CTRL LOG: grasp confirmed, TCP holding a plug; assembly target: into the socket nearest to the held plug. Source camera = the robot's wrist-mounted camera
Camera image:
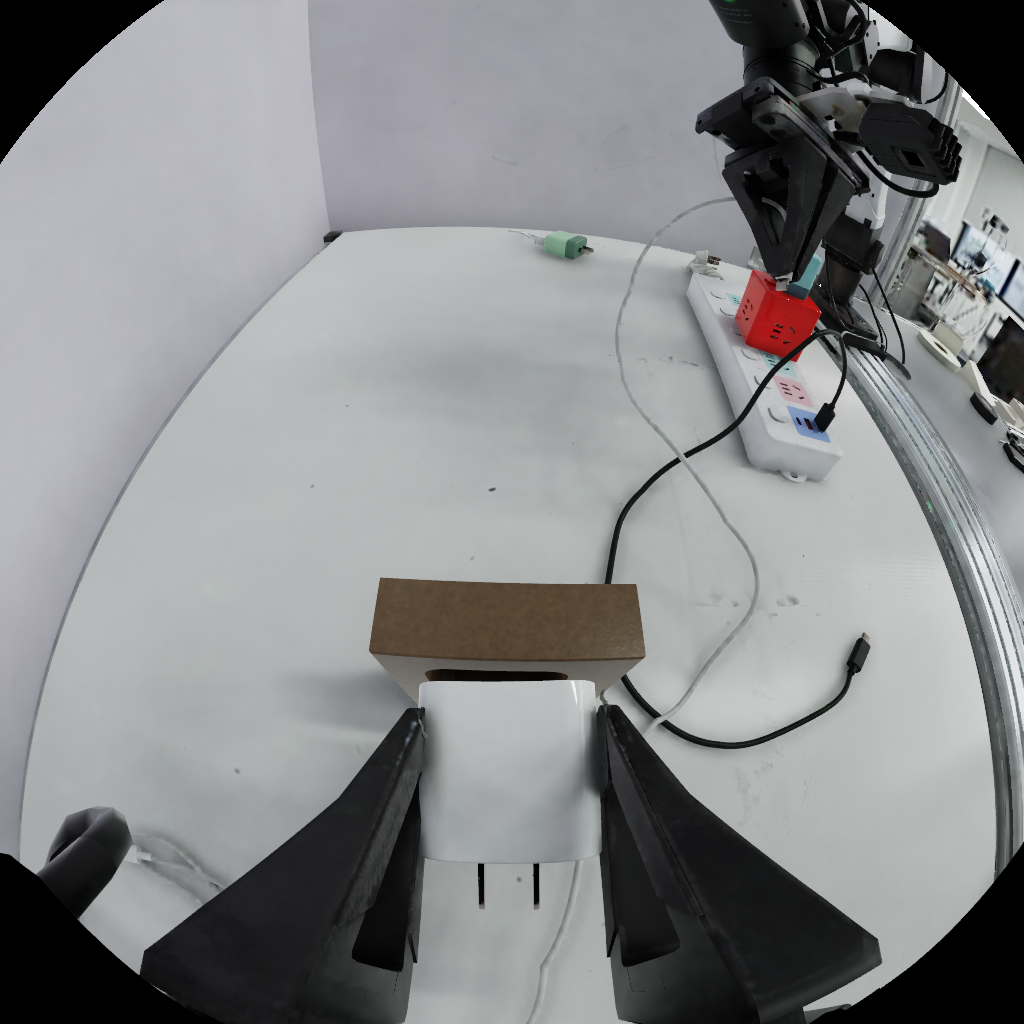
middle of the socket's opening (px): (496, 681)
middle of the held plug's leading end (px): (507, 689)
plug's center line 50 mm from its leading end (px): (509, 880)
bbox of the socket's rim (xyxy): [425, 669, 567, 690]
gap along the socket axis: 7.6 mm
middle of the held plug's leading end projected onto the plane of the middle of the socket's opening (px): (507, 661)
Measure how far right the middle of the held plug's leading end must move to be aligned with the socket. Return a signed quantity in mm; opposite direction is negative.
-3.1
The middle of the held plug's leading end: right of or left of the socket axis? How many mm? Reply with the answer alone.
right, 3.1 mm
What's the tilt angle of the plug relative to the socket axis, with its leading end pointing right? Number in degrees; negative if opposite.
-1
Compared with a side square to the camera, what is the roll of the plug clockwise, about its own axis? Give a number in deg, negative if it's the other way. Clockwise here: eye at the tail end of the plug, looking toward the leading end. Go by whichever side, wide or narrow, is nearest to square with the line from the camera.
-2
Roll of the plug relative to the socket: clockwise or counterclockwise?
counterclockwise
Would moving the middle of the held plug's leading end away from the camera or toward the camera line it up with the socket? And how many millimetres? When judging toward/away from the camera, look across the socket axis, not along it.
away, 24.0 mm
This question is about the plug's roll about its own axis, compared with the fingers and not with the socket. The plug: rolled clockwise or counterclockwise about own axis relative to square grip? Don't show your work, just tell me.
counterclockwise
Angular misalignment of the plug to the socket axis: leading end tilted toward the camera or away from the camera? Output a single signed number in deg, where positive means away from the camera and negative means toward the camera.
-3
